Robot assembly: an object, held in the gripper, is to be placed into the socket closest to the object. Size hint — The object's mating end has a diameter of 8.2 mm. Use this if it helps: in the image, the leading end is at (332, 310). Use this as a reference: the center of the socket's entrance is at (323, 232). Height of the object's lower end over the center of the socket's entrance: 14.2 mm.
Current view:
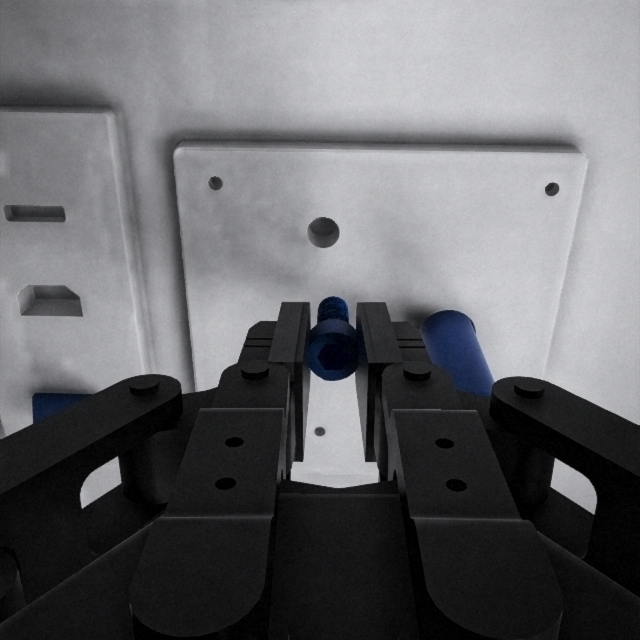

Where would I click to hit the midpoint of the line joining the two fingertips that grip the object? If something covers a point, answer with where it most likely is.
(333, 351)

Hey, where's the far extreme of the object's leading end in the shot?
(332, 324)

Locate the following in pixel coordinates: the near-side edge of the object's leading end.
(333, 295)

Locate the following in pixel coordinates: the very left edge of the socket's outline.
(307, 232)

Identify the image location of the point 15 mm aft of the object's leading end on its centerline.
(333, 333)

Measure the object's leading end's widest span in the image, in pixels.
31

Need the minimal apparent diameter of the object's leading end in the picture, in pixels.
28

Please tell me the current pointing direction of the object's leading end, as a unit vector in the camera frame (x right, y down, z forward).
[0.01, -0.40, 0.92]

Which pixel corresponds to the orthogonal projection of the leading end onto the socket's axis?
(322, 252)

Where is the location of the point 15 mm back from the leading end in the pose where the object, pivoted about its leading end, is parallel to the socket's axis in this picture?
(333, 337)

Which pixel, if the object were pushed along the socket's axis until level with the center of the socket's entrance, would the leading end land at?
(332, 287)

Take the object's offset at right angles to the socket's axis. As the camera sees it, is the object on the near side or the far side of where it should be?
the far side

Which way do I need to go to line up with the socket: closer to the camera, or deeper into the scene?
Closer to the camera.

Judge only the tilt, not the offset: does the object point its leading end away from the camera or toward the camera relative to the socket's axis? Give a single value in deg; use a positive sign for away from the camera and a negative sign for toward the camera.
+5

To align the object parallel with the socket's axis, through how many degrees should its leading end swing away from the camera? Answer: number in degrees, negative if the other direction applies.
-5

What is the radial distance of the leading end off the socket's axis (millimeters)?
17.1
